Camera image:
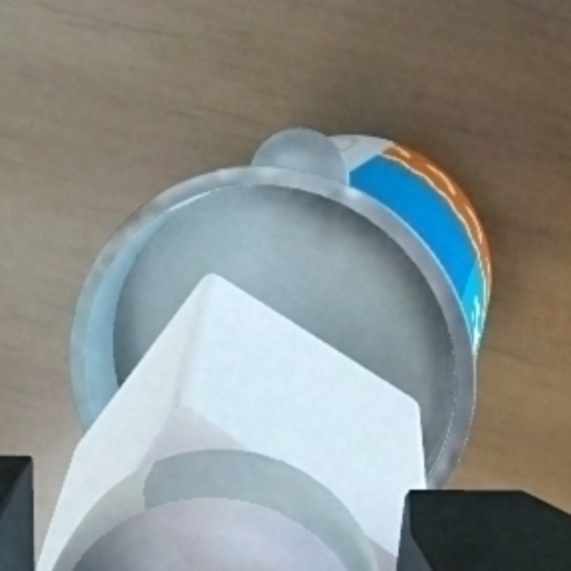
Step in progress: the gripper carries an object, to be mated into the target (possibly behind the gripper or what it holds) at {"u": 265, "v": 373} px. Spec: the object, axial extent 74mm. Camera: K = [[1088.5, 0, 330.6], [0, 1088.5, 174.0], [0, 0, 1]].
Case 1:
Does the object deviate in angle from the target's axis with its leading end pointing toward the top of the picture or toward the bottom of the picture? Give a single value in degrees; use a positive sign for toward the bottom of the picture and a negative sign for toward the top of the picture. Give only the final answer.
5
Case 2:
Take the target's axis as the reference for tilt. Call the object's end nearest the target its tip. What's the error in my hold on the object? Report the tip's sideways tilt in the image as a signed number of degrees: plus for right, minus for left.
-12°
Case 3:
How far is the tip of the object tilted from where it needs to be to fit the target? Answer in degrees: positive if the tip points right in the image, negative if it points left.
-12°
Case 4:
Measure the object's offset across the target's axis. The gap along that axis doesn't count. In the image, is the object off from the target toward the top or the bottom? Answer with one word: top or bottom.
bottom
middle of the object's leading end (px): (251, 430)
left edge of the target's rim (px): (85, 363)
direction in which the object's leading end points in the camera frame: [-0.02, -0.02, 1.00]
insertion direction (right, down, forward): [0.19, -0.11, 0.98]
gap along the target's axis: 22.7 mm
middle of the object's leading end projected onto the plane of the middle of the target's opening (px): (288, 382)
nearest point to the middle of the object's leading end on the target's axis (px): (224, 420)
